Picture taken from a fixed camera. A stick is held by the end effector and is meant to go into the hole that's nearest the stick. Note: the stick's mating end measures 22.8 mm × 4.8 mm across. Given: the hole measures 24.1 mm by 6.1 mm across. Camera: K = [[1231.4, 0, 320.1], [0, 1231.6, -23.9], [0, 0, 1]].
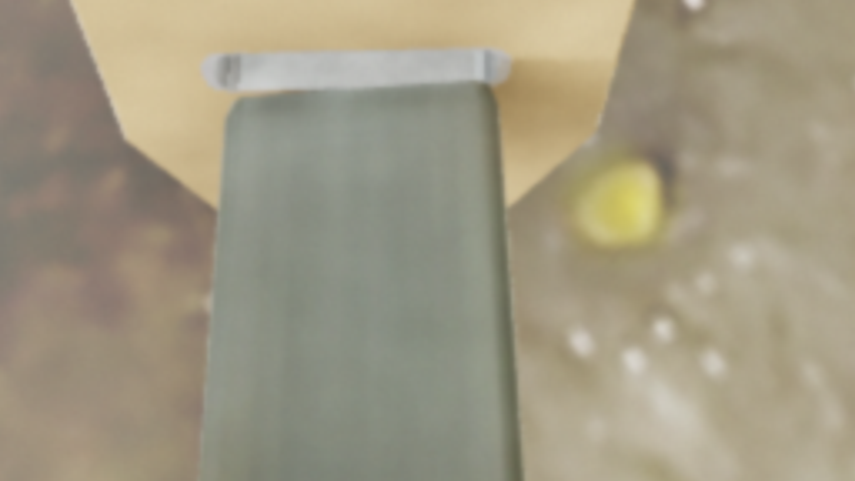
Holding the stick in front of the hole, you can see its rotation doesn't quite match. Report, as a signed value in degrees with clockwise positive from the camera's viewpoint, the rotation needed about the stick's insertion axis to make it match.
+8 degrees
